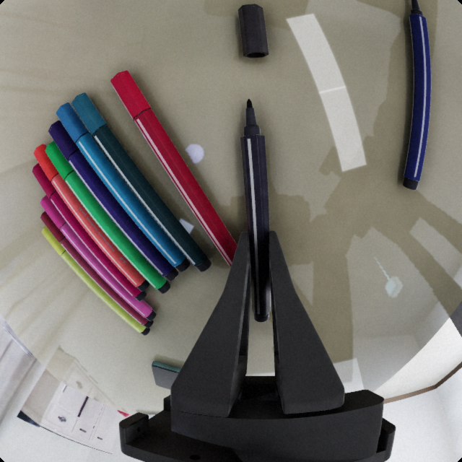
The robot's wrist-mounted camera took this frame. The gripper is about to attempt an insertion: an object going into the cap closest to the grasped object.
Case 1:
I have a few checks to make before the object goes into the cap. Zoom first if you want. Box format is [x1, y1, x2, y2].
[140, 20, 310, 190]
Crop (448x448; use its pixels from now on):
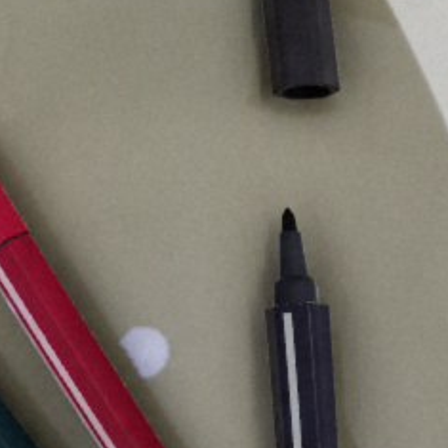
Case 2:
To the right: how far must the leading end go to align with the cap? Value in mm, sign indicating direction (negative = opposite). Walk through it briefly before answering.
Leading end at (287, 207), cap at (306, 92)
Gap along the axis ≈ 21.3 mm
Pushed straight in, it lands at (276, 93)
Its miss has a component of 30.0 px to the left
Scale that way ≈ 5.94 px/mm
Offset = 30.0 / 5.94 = 5.1 mm
So: 5.1
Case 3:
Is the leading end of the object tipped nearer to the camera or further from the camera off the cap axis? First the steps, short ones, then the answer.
If it were straight, the object would be seen about 84° from end-on
It's seen about 77° from end-on
Its rear end leans 84 - 77 = 7° nearer to the camera, so its leading end points further from the camera
So: Further
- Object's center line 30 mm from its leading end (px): (302, 377)
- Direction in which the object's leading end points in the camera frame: [-0.09, -0.93, -0.34]
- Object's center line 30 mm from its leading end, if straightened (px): (299, 374)
